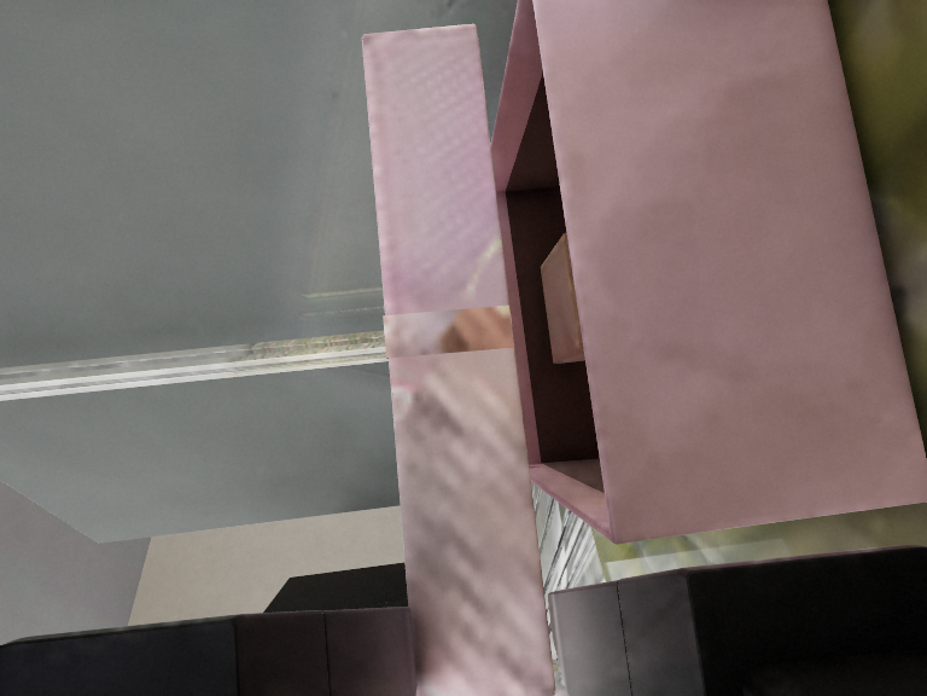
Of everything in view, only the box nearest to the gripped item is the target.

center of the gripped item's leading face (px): (498, 361)
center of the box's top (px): (519, 292)
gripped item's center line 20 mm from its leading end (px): (444, 367)
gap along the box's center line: 10.6 mm
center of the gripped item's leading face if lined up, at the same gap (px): (490, 295)
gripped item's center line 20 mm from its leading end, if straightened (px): (444, 367)
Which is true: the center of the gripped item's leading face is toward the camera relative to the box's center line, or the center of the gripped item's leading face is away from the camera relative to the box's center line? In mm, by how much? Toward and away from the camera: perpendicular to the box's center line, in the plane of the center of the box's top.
Unclear from this view: probably between 4.0 mm toward and 7.0 mm away. A closer look or another angle would help.
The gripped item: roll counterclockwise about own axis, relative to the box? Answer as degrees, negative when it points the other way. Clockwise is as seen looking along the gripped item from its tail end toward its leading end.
+1
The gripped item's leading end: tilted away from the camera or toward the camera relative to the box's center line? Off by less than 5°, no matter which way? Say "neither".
neither
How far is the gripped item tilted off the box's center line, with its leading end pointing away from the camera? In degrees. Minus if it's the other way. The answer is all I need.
-4
